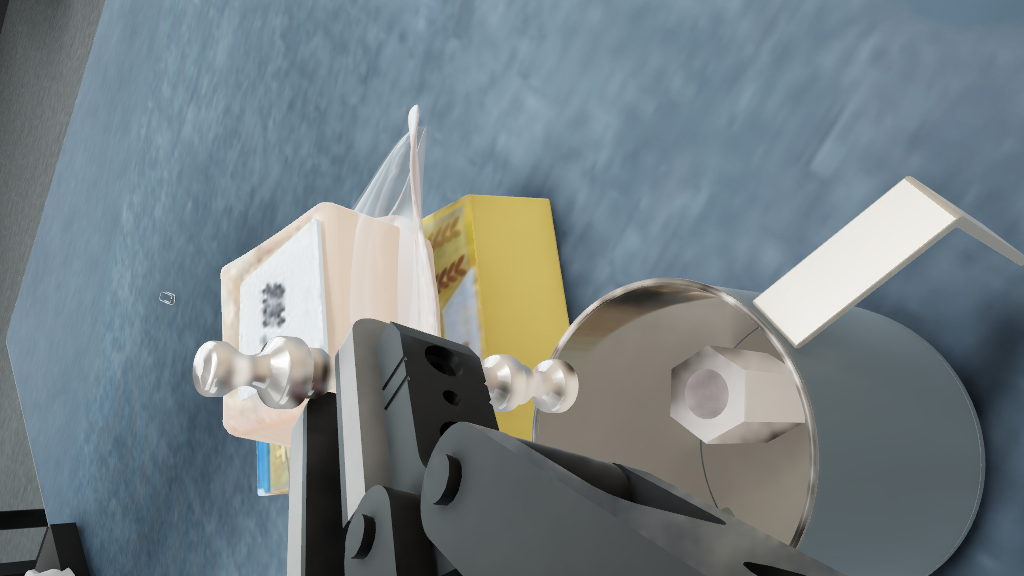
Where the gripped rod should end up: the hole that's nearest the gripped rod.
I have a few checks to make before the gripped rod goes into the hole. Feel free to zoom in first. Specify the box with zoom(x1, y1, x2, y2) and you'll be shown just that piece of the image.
zoom(390, 216, 750, 576)
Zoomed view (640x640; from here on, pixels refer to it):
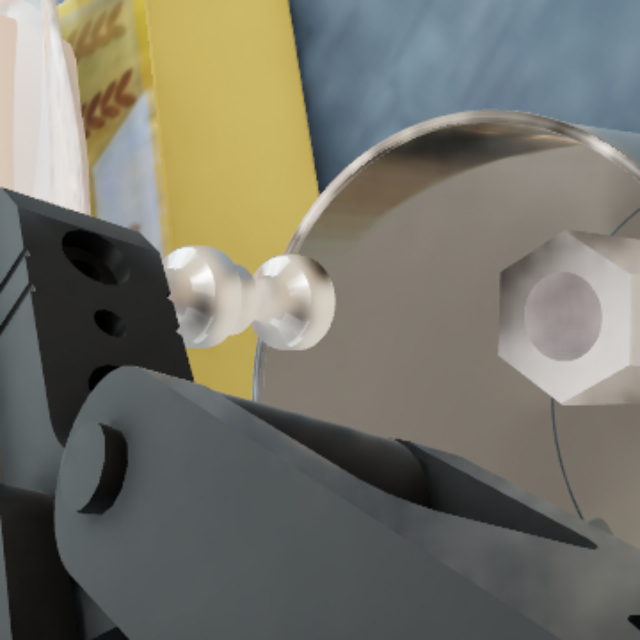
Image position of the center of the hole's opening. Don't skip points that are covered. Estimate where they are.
(562, 316)
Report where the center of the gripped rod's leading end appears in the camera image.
(302, 302)
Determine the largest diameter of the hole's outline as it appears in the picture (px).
89 px
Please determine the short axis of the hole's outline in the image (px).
77 px
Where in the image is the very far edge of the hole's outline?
(524, 314)
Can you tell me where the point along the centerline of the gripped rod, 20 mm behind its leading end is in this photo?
(185, 296)
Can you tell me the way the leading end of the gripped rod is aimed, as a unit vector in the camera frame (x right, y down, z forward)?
[0.71, 0.12, 0.70]
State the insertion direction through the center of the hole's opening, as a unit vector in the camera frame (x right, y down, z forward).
[0.71, 0.13, 0.69]
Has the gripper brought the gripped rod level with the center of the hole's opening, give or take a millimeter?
no
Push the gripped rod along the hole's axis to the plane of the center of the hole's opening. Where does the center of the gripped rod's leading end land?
(506, 314)
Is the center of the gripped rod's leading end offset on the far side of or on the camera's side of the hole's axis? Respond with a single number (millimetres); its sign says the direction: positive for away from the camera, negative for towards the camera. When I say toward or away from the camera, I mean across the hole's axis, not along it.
9.2
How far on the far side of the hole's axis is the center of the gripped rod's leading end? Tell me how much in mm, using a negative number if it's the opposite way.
9.2
